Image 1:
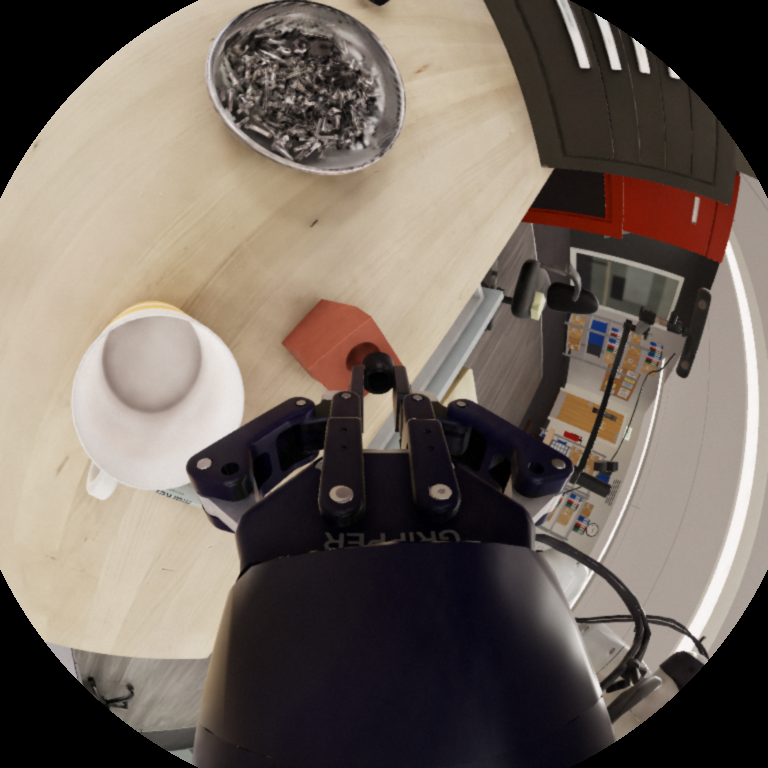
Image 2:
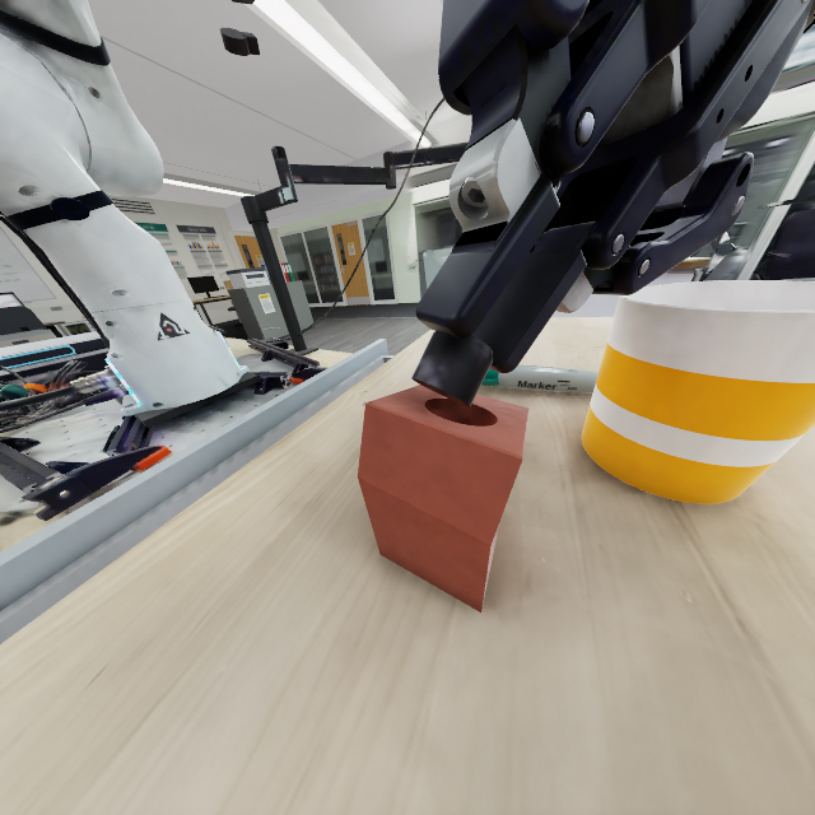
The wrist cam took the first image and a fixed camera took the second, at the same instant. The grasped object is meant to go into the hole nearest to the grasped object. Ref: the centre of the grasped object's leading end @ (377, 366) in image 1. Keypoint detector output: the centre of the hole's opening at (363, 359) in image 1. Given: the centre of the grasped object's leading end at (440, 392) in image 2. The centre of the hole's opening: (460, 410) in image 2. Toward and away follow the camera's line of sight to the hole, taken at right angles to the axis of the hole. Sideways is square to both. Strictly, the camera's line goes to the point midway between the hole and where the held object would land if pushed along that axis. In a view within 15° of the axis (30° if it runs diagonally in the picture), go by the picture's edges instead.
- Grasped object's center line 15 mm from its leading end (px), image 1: (378, 379)
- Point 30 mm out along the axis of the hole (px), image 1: (385, 382)
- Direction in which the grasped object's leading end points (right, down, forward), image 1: [-0.06, -0.57, 0.82]
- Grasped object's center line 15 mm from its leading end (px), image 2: (462, 348)
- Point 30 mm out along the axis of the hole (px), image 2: (485, 311)
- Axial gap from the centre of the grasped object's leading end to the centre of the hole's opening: 5.0 mm
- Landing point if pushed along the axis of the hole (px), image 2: (437, 407)
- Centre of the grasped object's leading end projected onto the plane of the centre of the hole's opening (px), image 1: (374, 362)
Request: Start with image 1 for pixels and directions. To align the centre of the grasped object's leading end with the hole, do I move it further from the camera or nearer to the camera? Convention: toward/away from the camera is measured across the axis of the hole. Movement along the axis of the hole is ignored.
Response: Nearer
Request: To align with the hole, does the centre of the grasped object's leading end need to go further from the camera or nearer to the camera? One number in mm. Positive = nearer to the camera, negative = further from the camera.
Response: 7.0
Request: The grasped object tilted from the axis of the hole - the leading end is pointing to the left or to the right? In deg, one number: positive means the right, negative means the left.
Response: 20
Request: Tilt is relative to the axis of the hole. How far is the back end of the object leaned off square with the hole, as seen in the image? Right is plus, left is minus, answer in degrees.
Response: -20°
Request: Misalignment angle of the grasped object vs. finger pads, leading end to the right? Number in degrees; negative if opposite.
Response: -1
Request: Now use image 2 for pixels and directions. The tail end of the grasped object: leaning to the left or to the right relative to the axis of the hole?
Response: Right
